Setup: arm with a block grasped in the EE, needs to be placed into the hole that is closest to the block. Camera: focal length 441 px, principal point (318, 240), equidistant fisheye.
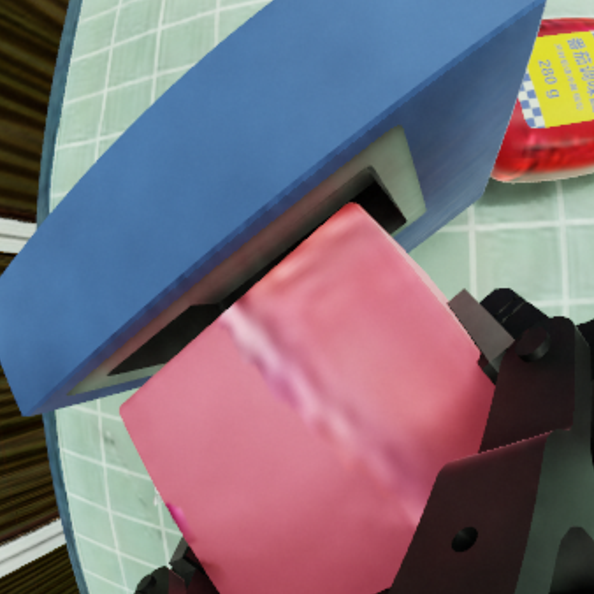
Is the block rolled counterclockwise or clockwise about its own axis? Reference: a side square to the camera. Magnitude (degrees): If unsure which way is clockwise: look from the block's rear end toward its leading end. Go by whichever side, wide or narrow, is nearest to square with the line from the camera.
Counterclockwise, 20°
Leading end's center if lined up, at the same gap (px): (304, 318)
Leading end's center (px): (291, 328)
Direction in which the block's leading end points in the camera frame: [-0.55, -0.72, 0.42]
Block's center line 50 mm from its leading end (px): (402, 486)
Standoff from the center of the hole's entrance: 10 mm
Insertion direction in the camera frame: [-0.56, -0.79, 0.25]

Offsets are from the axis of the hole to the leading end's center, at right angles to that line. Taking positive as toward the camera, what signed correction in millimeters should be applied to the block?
+4 mm
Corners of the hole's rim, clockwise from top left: (103, 377), (370, 163), (407, 221), (242, 344)

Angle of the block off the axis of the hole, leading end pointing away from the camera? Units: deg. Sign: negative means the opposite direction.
11

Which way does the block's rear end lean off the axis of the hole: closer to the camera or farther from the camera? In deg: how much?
Closer, 11°
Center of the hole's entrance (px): (283, 286)
